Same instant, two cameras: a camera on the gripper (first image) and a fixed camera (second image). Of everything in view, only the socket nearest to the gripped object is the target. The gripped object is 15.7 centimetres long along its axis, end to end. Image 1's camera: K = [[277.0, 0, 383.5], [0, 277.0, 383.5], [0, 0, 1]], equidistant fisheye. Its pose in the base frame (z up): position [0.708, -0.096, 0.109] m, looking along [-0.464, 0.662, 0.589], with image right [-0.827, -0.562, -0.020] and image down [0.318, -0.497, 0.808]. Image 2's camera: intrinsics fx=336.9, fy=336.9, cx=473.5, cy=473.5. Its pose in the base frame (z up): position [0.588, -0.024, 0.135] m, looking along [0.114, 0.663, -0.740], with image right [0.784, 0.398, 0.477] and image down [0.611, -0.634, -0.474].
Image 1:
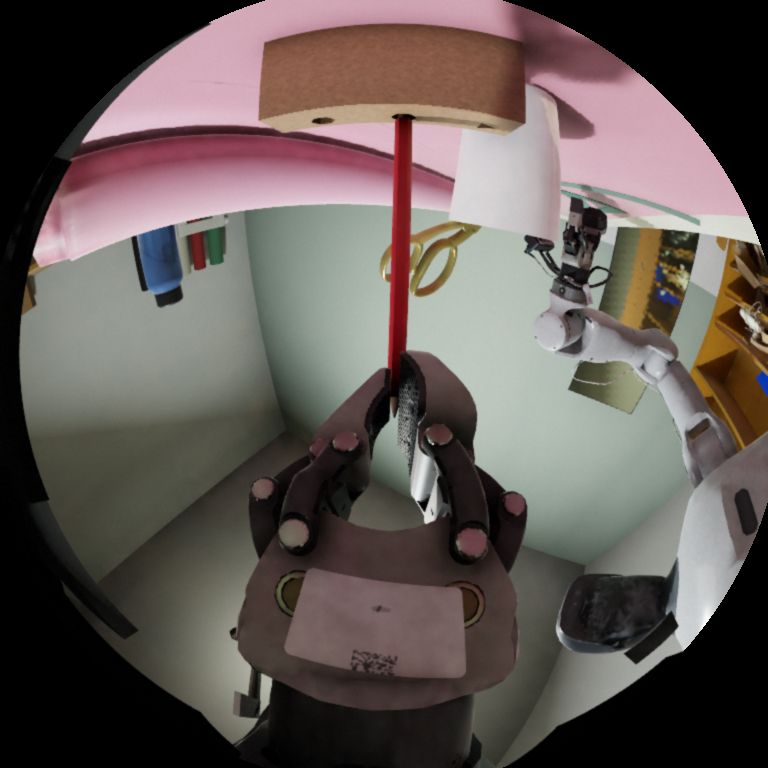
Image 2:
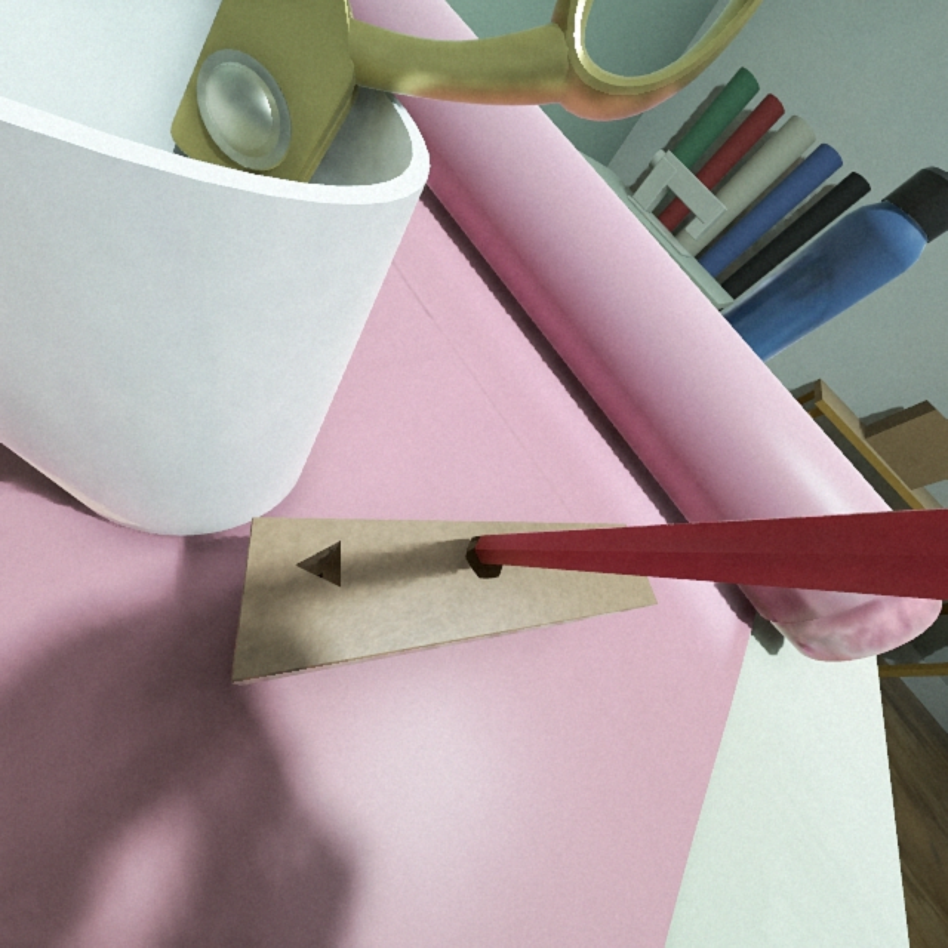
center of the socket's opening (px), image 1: (403, 117)
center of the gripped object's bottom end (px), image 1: (403, 121)
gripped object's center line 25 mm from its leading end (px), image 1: (402, 158)
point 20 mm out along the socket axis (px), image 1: (403, 151)
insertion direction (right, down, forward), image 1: [0.02, -0.81, -0.59]
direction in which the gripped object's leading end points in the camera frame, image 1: [0.03, -0.95, -0.31]
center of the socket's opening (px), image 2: (485, 556)
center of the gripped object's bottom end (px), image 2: (488, 549)
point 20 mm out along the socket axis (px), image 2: (528, 531)
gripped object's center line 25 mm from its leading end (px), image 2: (550, 549)
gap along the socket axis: 1.8 mm
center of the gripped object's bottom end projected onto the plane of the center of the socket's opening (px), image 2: (484, 551)
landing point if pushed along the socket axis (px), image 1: (403, 118)
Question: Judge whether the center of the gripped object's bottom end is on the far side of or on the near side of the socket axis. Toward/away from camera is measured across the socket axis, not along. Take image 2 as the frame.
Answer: far side
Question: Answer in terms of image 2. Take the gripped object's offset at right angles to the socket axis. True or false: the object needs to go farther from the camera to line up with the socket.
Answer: False
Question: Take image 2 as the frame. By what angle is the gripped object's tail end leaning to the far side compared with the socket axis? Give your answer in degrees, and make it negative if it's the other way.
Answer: -8
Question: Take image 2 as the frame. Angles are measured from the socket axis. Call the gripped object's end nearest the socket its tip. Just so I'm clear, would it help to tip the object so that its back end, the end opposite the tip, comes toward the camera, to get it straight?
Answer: No
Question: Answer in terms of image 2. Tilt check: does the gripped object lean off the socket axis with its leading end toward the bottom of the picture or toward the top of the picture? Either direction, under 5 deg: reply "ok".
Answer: up
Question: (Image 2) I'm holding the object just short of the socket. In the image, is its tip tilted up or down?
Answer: Up
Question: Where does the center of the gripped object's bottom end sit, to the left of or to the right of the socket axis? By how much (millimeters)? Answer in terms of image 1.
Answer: 0.1 mm left
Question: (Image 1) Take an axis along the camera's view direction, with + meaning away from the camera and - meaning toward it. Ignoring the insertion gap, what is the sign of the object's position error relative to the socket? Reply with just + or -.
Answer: +
